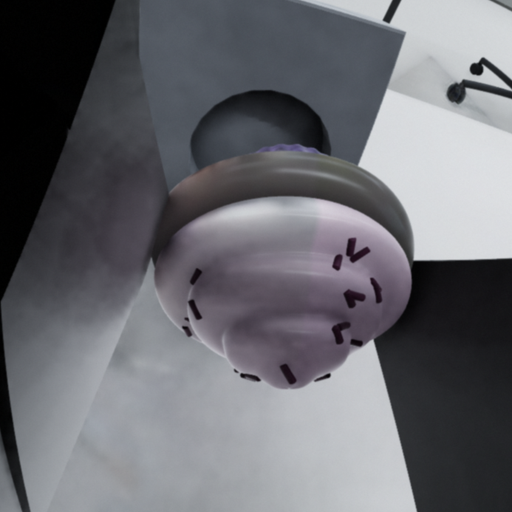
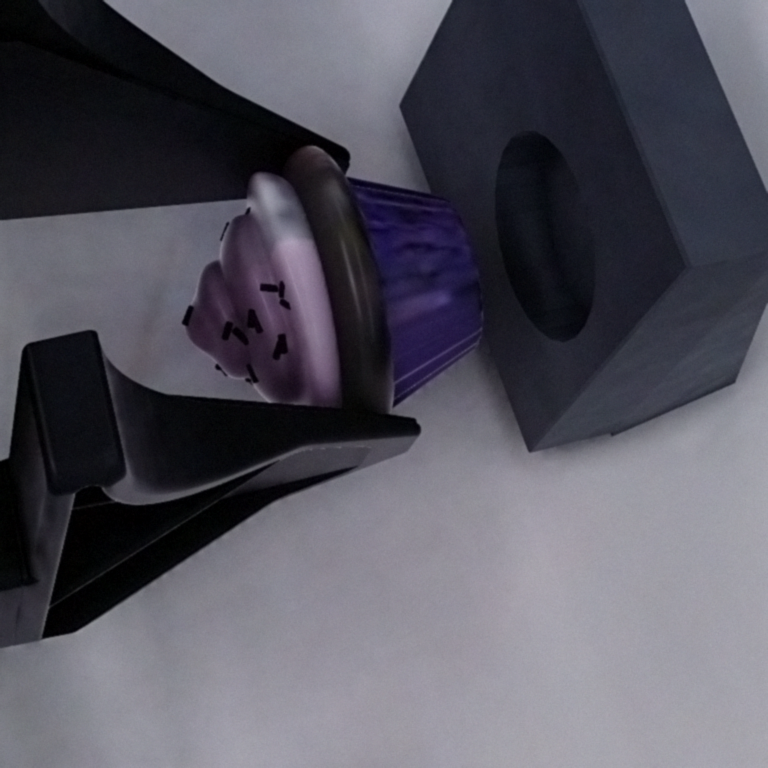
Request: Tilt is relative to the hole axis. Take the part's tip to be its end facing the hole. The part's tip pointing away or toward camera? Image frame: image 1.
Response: toward

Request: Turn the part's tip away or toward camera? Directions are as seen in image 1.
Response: away

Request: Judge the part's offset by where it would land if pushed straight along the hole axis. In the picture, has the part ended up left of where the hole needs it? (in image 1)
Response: No

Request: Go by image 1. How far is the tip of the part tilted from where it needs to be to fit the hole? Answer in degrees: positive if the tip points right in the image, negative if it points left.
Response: +7°

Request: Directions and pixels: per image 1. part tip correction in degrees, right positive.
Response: -7
